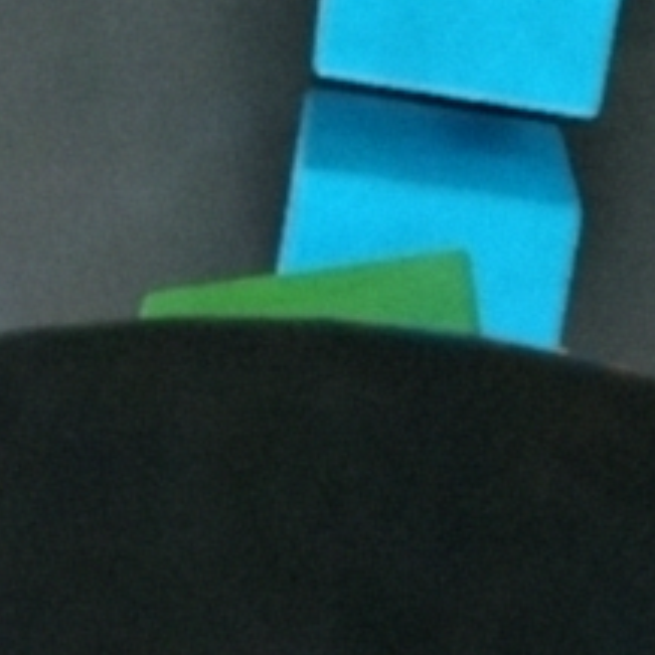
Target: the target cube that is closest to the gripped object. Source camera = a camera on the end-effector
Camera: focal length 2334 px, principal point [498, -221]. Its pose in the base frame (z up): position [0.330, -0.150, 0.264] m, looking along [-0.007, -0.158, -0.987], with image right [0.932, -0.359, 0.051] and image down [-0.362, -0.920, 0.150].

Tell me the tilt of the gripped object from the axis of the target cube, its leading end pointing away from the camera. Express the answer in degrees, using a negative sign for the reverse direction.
1.0
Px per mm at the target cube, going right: 9.5
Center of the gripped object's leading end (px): [330, 421]
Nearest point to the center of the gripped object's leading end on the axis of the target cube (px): [424, 446]

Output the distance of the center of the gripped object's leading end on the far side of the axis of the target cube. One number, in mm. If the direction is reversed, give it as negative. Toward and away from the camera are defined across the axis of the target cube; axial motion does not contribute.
-2.6

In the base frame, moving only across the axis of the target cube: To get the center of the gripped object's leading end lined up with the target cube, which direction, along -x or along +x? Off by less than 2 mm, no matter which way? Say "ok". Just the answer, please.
+x

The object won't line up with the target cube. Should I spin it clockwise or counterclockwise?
Spin it 17.4° clockwise.

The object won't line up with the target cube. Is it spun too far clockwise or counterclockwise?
It's spun 17.4° too far counterclockwise.

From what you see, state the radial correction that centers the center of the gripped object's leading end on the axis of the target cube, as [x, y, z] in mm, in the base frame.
[7.1, -5.6, 0.0]
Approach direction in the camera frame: [-0.05, -0.15, 0.99]

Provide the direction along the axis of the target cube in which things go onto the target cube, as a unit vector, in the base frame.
[0.00, 0.00, -1.00]
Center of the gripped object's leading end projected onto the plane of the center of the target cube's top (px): [336, 299]
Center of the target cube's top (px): [418, 321]
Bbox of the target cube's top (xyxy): [254, 163, 584, 475]
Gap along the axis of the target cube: 30.5 mm
